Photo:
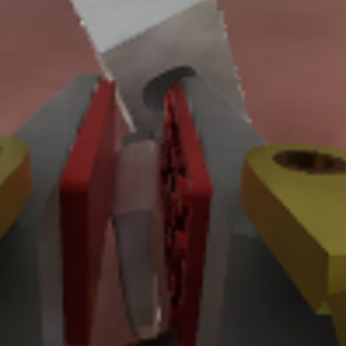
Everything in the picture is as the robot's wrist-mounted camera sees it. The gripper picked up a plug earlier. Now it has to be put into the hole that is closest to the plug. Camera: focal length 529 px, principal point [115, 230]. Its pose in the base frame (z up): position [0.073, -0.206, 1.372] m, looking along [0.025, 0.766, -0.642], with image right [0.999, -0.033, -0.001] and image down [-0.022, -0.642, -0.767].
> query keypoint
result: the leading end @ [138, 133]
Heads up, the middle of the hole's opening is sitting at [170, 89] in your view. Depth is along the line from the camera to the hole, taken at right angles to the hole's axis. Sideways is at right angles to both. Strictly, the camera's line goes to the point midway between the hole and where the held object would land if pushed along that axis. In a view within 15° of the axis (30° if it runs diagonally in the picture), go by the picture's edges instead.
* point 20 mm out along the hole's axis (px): [202, 133]
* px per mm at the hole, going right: 4.7
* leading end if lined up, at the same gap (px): [174, 94]
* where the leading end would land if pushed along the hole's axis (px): [135, 127]

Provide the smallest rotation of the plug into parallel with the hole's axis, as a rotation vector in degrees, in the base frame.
[-7, -1, 15]

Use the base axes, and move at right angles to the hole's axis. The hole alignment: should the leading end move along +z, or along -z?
+z

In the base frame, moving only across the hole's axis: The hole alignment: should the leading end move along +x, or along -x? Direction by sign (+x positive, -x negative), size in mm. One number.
7.6

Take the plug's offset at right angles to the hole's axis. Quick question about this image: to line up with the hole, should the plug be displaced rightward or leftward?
It should be displaced rightward.

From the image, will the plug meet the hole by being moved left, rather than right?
No

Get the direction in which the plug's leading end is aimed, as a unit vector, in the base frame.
[0.07, 0.99, 0.13]

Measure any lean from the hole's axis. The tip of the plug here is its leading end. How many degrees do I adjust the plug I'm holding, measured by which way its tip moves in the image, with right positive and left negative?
-17°

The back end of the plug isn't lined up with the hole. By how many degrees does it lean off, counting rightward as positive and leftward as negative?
-17°

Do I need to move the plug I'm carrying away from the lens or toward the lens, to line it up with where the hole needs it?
I need to move it toward the lens.

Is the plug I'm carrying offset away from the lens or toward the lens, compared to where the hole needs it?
It's offset away from the lens.
